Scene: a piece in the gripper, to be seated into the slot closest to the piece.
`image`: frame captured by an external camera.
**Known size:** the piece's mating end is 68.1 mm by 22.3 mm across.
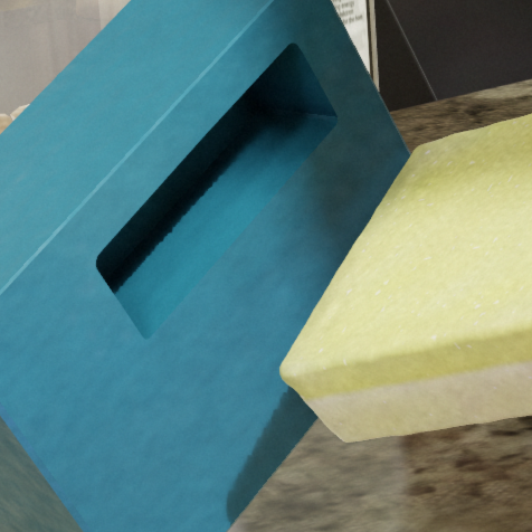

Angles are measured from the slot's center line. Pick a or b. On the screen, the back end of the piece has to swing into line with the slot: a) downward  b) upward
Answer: a

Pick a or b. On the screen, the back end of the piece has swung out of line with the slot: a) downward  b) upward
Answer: b

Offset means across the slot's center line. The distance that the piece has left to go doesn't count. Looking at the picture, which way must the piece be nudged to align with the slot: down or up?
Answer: Up

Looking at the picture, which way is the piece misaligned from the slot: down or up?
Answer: Down

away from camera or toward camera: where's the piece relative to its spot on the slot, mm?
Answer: away from camera, 22 mm

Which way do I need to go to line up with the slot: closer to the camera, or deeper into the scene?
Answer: Closer to the camera.

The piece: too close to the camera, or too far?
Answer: Too far

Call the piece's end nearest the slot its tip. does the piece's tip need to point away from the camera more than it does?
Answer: no

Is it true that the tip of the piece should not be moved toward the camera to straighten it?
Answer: No
